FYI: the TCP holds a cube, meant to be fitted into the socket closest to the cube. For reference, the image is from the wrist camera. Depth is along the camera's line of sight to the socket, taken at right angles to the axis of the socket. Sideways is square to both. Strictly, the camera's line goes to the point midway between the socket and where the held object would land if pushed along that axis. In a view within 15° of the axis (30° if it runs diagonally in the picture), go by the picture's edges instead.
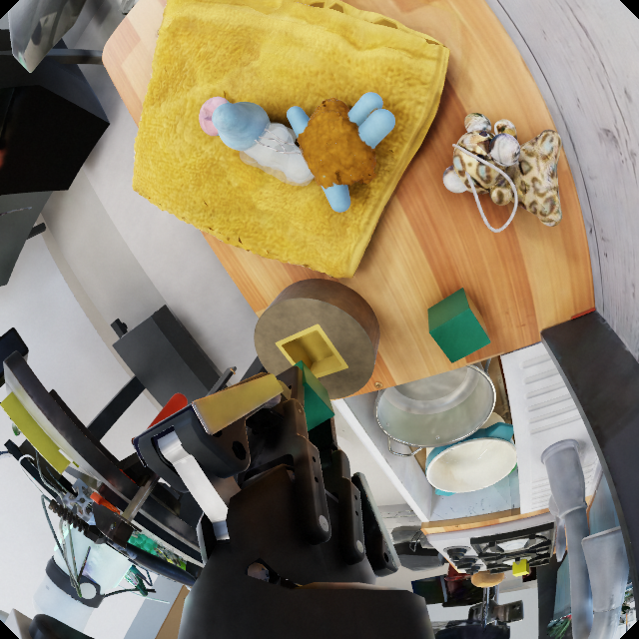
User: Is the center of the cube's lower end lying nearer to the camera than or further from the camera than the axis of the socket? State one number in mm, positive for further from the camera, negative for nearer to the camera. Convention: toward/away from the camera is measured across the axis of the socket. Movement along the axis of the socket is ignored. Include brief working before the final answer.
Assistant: Leading end at (296,387), socket at (311,355)
Gap along the axis ≈ 23.3 mm
Pushed straight in, it lands at (307,365)
Its miss has a component of 10.7 px further from the camera
Scale that way ≈ 1.04 px/mm
Offset = 10.7 / 1.04 = 10.3 mm
Answer: +10.3

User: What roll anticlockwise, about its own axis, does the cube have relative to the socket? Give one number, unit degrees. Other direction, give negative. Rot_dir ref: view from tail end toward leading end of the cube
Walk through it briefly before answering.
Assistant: Across its leading end, its midline runs from (279,399) to (314,375)
Matched to the socket, that would run from (278,399) to (315,375)
So it's rolled about 2° anticlockwise
Answer: +2

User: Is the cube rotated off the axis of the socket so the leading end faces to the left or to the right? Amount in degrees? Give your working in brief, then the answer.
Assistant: Leading end at (296,387)
10 mm back along its center line: (297,395)
If it were straight, that would be at (291,398)
The difference has a component of 4.5 px to the right
At about 1.6 px/mm, that's 4.5 / 1.6 = 2.8 mm
Its tail end leans asin(2.8 / 10) = 16° that way, so its leading end points to the left
Answer: Left, 16 degrees

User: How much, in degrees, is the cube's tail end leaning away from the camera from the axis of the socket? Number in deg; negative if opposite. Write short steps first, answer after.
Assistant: Leading end at (296,387)
10 mm back along its center line: (297,395)
If it were straight, that would be at (291,398)
The difference has a component of 3.7 px nearer to the camera
At about 1.0 px/mm, that's 3.7 / 1.0 = 3.7 mm
Its tail end leans asin(3.7 / 10) = 22° that way, so its leading end points further from the camera
Answer: -22

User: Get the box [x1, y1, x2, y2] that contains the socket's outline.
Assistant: [280, 329, 342, 377]

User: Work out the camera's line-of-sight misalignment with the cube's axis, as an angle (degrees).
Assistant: 31 degrees

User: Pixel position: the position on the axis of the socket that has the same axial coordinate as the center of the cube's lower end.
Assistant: (300,377)

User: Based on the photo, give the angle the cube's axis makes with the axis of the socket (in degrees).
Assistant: 28 degrees
